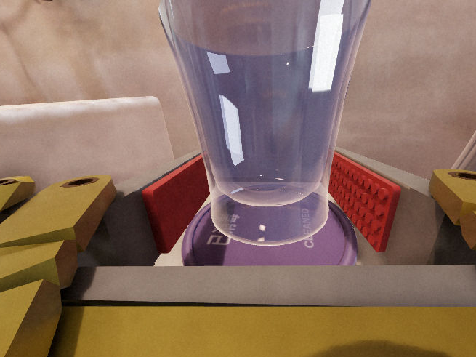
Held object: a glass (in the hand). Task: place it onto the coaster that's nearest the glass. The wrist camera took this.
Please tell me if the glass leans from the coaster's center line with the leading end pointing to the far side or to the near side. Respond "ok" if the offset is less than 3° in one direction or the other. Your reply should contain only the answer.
Near side

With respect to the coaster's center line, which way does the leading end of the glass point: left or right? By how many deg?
Left, 1°

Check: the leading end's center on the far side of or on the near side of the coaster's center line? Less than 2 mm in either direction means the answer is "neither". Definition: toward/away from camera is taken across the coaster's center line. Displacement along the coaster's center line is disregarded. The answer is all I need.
Far side

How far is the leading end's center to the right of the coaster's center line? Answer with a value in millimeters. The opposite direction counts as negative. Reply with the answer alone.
1.1

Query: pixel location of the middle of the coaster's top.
(267, 222)

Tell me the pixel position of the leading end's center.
(268, 209)

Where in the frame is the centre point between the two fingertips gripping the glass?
(267, 166)

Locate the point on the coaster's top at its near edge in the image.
(271, 313)

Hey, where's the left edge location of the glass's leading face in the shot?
(214, 211)

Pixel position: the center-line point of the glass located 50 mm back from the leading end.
(266, 116)

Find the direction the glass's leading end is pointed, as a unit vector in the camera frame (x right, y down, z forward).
[0.04, 0.93, 0.35]

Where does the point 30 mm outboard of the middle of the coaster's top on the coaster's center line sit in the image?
(265, 172)

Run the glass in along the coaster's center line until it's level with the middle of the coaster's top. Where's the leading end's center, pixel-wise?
(269, 215)

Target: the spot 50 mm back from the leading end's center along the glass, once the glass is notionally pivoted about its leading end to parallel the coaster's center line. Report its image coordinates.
(264, 117)
